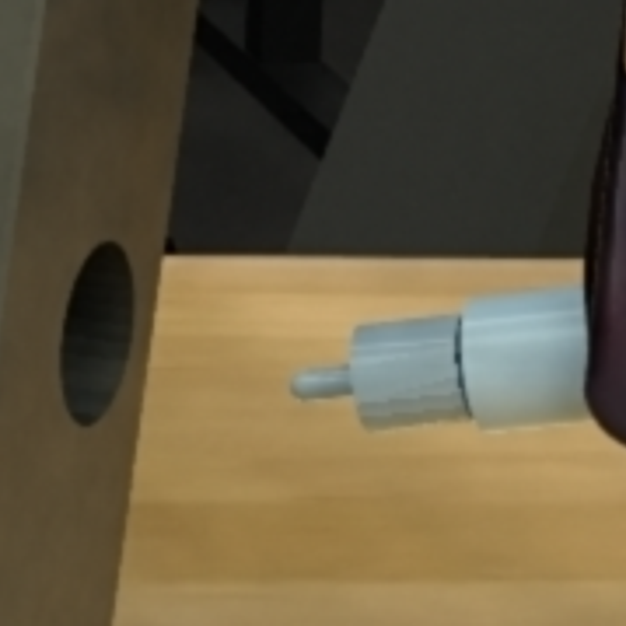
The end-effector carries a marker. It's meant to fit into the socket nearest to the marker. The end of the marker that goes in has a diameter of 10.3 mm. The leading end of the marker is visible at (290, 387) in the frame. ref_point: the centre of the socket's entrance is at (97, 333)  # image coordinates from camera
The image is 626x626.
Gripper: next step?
Tilt the marker's back end 14 deg down in the image and 4 deg toward the camera, pivoting on its leading end. Move the marker 2.0 mm up in the image. Then guide it straight in.
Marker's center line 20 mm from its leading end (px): (545, 358)
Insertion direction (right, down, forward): [-0.95, -0.13, 0.28]
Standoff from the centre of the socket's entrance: 16.1 mm
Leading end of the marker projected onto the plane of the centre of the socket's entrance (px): (94, 359)
